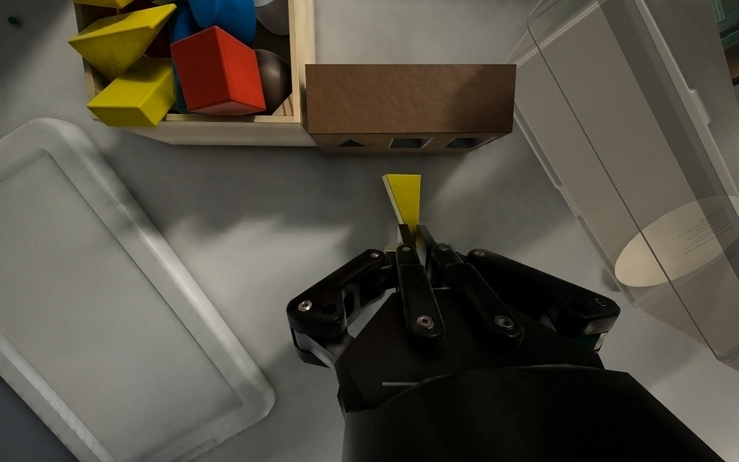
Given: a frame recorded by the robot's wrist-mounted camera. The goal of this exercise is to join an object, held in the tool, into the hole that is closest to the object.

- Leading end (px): (399, 175)
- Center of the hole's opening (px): (408, 143)
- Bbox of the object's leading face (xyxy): [381, 174, 420, 177]
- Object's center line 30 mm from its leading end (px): (398, 214)
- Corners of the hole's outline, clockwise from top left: (394, 138), (431, 138), (420, 148), (389, 148)
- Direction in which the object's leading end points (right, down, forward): [0.01, -0.98, -0.18]
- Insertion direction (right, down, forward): [-0.02, -0.99, -0.13]

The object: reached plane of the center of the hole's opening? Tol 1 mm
No
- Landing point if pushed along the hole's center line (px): (399, 142)

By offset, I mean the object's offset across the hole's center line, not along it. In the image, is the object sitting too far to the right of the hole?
No

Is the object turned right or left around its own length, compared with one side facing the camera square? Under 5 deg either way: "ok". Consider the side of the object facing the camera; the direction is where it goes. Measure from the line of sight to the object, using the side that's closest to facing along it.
Right

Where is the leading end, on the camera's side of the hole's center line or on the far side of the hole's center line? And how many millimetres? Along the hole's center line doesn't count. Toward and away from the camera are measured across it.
Can't tell exactly from this view: somewhere between 13 mm to the camera's side and 0 mm. A closer look or another angle would help.

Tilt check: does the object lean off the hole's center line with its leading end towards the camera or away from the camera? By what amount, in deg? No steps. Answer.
Towards, 2.5 deg

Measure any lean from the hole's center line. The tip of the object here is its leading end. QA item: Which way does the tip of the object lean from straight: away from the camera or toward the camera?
The tip leans 2.5° toward the camera.

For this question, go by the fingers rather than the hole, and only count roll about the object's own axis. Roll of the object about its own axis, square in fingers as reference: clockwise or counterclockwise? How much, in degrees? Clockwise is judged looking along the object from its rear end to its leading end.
Clockwise, 3.4 deg

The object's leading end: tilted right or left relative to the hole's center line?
Right
